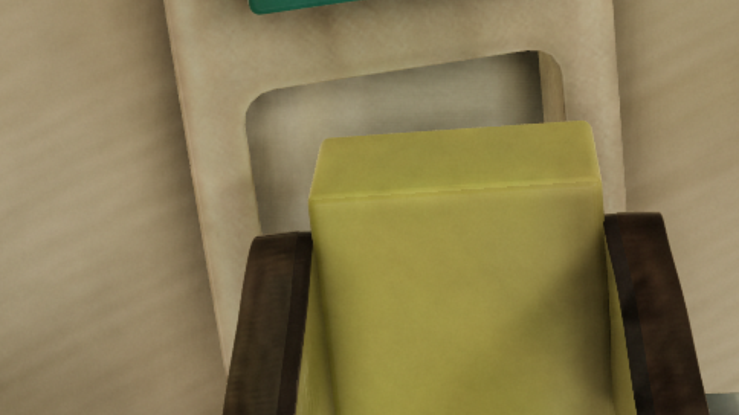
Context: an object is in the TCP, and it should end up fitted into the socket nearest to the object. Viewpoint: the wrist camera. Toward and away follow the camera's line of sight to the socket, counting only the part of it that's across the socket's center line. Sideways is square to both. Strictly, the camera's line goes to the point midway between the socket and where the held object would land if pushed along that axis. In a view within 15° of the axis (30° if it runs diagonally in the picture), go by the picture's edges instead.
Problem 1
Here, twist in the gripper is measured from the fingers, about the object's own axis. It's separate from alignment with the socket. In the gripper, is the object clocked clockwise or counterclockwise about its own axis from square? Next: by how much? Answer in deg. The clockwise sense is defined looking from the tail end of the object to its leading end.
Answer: 0°

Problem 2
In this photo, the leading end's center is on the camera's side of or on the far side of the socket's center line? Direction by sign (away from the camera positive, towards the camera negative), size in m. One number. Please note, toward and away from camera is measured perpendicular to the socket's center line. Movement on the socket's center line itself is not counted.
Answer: 0.0015

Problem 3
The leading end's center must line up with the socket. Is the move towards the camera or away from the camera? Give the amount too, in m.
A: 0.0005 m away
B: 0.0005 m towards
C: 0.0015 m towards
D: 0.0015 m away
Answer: C

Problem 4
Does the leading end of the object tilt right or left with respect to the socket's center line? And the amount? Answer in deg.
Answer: Right, 11°

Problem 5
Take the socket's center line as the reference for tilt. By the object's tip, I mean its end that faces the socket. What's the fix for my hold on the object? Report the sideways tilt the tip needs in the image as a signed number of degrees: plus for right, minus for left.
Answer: -11°

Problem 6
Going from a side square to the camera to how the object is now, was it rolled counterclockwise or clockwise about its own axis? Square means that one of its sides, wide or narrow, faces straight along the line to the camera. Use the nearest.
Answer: Counterclockwise

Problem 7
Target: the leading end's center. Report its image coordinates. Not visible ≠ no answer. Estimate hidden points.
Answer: (465, 248)

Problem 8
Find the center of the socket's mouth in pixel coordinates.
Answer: (418, 212)

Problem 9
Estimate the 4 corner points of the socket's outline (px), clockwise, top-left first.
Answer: (240, 95), (561, 44), (581, 320), (281, 375)

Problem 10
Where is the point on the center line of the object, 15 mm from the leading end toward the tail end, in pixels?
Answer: (465, 312)

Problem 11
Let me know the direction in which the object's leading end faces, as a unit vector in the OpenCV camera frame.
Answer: [0.04, -0.31, 0.95]

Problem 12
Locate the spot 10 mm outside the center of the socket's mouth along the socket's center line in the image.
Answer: (433, 249)

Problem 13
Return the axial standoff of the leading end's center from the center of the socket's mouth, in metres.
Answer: 0.0102 m

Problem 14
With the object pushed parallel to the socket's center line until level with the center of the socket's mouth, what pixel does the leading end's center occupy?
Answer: (448, 211)
